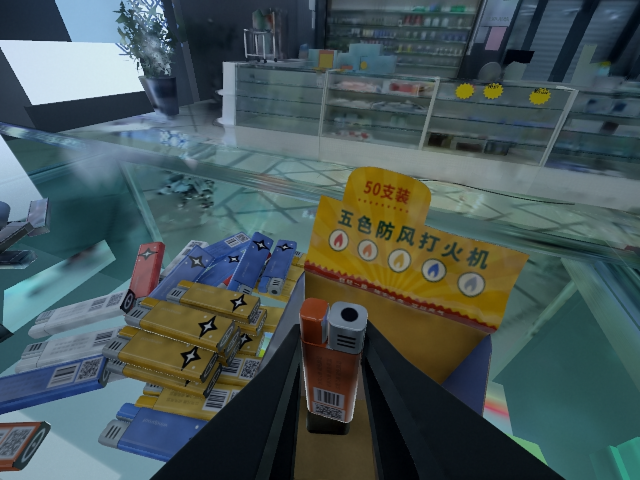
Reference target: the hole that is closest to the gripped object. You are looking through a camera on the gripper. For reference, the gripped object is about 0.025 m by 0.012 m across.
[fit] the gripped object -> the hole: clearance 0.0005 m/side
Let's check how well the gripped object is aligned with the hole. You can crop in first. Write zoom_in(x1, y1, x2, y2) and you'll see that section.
zoom_in(250, 300, 430, 480)
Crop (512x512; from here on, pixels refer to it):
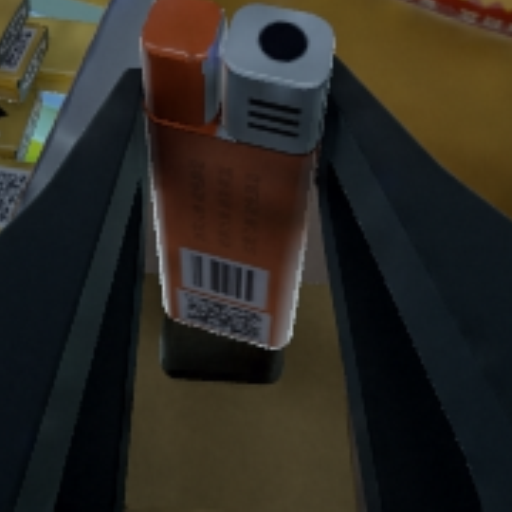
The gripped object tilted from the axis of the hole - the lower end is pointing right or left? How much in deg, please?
4° right
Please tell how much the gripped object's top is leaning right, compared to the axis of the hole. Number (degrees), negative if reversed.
-4
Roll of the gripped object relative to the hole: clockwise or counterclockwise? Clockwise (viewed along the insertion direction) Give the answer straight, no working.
Clockwise
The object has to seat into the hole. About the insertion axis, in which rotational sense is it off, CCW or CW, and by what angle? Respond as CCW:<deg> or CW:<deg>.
CW:13
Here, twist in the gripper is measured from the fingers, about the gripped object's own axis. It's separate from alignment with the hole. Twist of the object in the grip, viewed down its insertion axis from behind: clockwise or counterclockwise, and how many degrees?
Clockwise 15°
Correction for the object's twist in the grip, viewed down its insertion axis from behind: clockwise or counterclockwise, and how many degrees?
Counterclockwise 15°
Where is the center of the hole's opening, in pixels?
(221, 345)
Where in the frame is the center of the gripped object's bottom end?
(229, 301)
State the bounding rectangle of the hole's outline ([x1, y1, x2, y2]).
[157, 306, 285, 385]
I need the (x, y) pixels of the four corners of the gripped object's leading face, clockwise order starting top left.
(176, 252), (298, 286), (288, 355), (159, 317)
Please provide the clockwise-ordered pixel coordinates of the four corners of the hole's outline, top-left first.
(162, 306), (281, 314), (285, 385), (157, 378)
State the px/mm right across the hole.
4.8
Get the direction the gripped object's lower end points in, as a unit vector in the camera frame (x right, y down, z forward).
[0.02, 0.80, 0.60]
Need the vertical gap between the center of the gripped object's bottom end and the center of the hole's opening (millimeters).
21
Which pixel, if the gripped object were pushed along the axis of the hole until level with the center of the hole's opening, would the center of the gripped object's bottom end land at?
(222, 343)
